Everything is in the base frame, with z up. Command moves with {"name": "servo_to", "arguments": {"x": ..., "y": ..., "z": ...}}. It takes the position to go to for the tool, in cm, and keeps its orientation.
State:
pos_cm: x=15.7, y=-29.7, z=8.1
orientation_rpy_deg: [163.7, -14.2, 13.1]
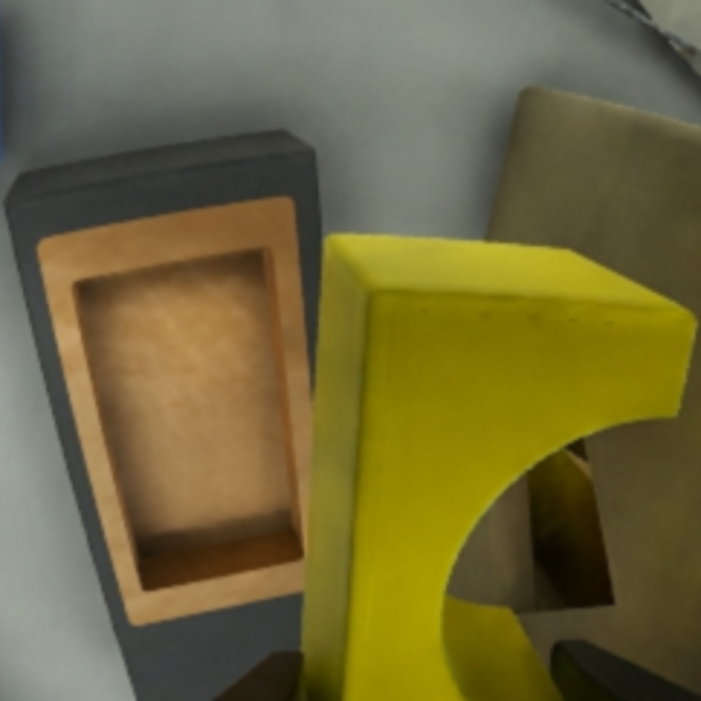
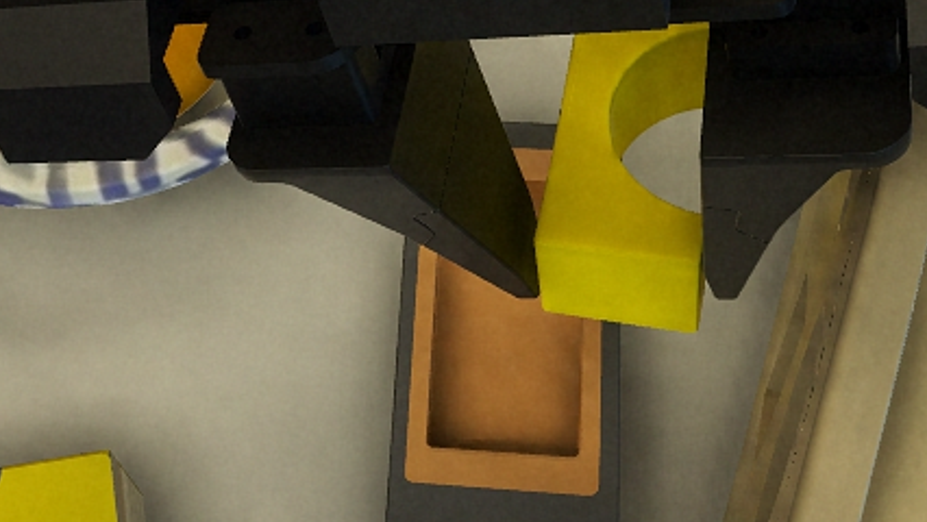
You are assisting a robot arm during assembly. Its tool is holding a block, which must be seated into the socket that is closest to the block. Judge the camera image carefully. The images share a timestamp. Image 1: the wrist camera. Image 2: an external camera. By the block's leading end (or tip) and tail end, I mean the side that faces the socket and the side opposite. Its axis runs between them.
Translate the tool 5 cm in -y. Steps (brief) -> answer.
Now at x=15.7, y=-29.7, z=8.1
Move by x=0.0, y=-5.0, z=0.0
x: 15.7 + 0.0 = 15.7
y: -29.7 - 5.0 = -34.7
z: 8.1 + 0.0 = 8.1
Answer: {"name": "servo_to", "arguments": {"x": 15.7, "y": -34.7, "z": 8.1}}
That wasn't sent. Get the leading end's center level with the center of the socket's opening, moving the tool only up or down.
{"name": "servo_to", "arguments": {"x": 15.7, "y": -29.7, "z": 3.7}}
